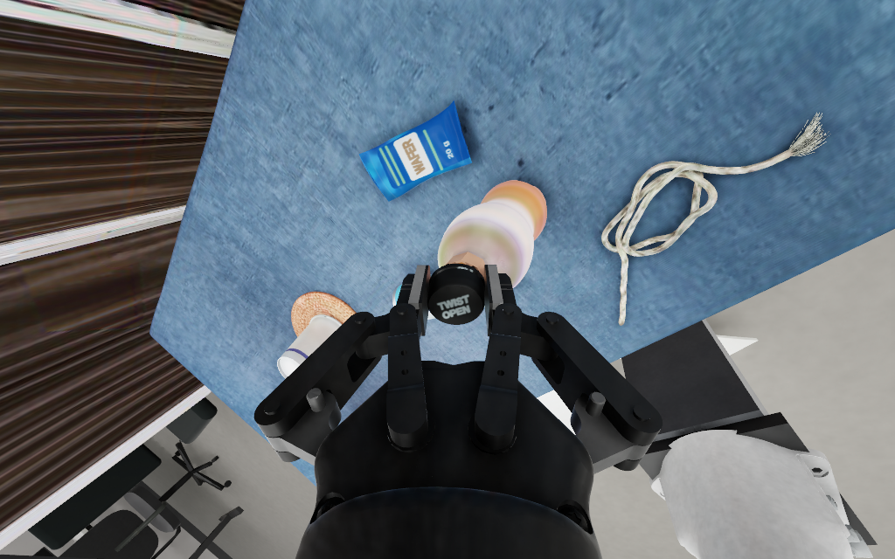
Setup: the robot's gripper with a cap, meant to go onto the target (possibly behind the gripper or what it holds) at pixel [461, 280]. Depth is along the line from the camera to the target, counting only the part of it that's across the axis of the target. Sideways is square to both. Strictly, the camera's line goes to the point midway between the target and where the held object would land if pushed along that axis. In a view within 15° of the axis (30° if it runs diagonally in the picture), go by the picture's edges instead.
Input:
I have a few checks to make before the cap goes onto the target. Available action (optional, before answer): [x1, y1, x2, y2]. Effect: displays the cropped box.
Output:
[410, 240, 510, 340]
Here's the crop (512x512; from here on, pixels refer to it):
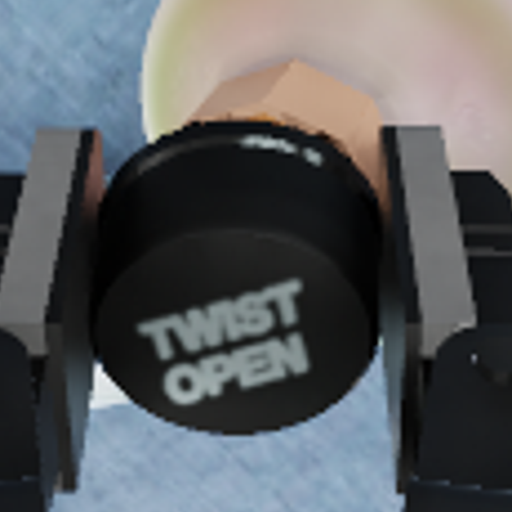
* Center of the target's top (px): [263, 208]
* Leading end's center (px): [240, 236]
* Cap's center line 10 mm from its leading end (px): [238, 295]
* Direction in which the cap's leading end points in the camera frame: [0.04, -0.63, 0.78]
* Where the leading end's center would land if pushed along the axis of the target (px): [262, 204]
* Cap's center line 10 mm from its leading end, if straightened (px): [212, 277]
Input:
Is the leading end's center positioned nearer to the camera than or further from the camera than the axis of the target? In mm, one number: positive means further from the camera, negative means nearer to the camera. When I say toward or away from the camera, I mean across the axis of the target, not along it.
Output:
-0.5
